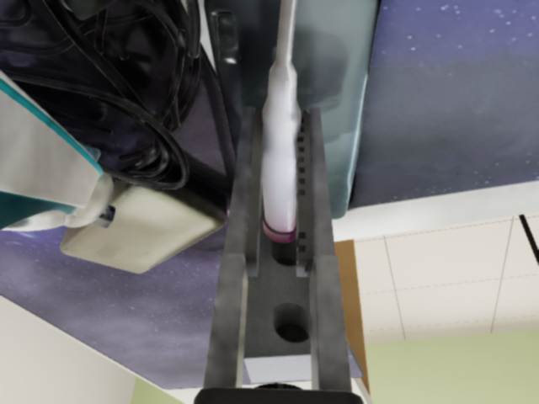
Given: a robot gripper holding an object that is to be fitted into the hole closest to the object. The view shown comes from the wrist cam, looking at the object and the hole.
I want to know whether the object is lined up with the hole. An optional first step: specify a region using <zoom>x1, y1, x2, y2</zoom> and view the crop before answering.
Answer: <zoom>200, 120, 390, 310</zoom>
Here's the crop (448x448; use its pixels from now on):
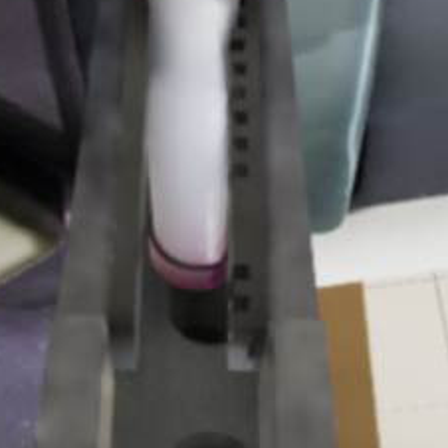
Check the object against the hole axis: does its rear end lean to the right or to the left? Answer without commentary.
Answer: Right
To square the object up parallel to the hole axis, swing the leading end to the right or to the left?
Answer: Right
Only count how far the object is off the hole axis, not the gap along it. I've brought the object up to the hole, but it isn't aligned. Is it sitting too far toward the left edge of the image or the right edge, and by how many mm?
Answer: The left edge, 2 mm
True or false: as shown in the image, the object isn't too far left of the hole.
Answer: False
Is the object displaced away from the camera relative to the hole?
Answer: Yes
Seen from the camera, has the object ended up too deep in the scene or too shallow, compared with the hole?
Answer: Too deep
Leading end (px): [189, 256]
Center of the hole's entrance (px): [204, 306]
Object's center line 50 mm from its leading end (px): [197, 53]
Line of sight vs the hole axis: 32 degrees
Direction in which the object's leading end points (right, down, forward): [0.00, 0.63, 0.77]
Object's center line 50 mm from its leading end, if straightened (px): [175, 58]
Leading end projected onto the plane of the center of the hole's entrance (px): [192, 298]
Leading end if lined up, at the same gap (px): [202, 264]
